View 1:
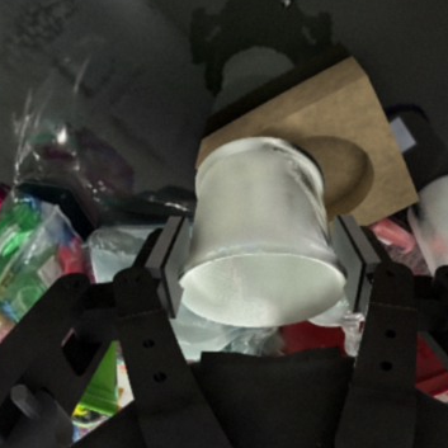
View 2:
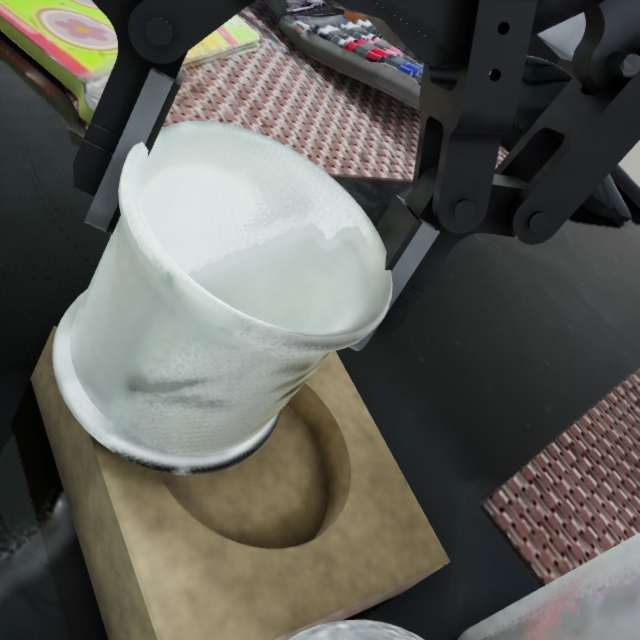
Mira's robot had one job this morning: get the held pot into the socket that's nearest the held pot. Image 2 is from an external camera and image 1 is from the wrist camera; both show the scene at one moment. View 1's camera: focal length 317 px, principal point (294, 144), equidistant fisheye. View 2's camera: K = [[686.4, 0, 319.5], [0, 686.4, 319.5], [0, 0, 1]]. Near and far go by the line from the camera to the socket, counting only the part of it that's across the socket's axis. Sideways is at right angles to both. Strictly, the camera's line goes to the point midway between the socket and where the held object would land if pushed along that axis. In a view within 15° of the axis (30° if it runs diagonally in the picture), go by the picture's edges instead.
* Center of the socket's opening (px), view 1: (315, 186)
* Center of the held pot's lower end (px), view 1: (260, 187)
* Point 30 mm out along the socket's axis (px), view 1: (324, 228)
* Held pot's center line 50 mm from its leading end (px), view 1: (261, 274)
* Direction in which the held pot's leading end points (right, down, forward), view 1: [-0.08, -0.60, 0.80]
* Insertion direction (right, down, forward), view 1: [-0.09, -0.57, 0.81]
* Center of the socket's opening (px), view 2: (255, 440)
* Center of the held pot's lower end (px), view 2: (173, 371)
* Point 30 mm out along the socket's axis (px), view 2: (306, 383)
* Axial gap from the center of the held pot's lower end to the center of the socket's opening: 7.1 mm
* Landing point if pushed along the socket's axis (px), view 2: (163, 386)
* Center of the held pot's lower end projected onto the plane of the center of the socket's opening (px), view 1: (260, 177)

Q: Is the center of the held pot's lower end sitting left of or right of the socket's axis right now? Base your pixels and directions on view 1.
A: Left

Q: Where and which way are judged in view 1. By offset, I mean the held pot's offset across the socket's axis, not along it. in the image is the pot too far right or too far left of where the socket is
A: too far left

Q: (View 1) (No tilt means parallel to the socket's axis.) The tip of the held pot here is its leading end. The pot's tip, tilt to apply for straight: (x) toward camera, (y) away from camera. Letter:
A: y

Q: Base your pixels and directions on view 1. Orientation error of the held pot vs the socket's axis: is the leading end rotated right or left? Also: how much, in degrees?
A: Right, 1°

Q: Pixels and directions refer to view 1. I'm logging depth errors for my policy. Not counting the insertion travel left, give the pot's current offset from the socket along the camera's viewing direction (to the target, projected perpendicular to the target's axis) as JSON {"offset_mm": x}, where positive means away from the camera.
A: {"offset_mm": -10.6}

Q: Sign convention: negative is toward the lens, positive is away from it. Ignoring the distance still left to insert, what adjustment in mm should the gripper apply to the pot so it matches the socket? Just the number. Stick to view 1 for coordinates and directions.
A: 10.6

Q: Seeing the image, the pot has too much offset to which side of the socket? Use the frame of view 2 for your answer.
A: The left

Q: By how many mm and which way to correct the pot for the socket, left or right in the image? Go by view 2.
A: 30.4 mm right
